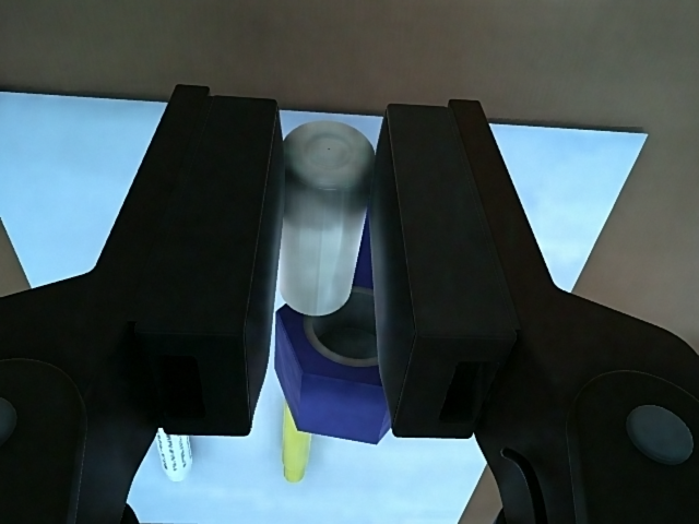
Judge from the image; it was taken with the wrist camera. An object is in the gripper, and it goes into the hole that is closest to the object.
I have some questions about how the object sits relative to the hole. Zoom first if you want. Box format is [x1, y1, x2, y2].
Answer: [160, 40, 590, 470]
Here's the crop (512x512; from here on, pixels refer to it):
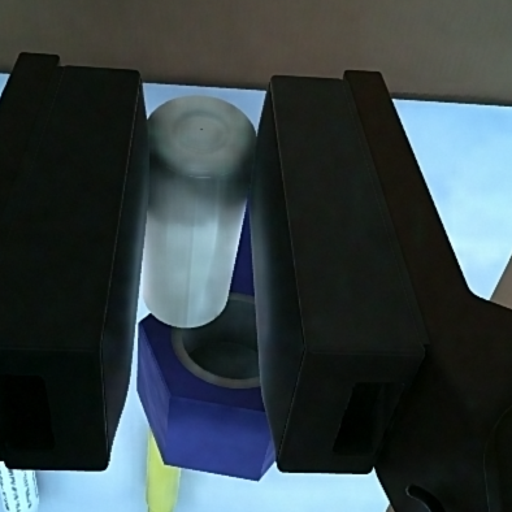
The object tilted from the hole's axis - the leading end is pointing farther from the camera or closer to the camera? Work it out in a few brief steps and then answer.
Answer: If it were straight, the object would be seen about 45° from end-on
It's seen about 32° from end-on
Its tail end leans 45 - 32 = 13° closer to the camera, so its leading end points farther from the camera
Answer: farther
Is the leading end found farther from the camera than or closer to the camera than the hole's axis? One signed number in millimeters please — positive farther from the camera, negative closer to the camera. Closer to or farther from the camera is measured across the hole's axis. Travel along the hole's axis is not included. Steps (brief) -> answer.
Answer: Leading end at [185, 291], hole at [234, 337]
Gap along the axis ≈ 14.9 mm
Pushed straight in, it lands at [180, 346]
Its miss has a component of 16.0 px closer to the camera
Scale that way ≈ 3.88 px/mm
Offset = 16.0 / 3.88 = 4.1 mm
Answer: -4.1
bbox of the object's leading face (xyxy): [142, 256, 228, 328]
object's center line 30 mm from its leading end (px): [196, 176]
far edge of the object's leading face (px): [191, 256]
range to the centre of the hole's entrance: 12.9 cm
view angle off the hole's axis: 42°
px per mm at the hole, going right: 5.1
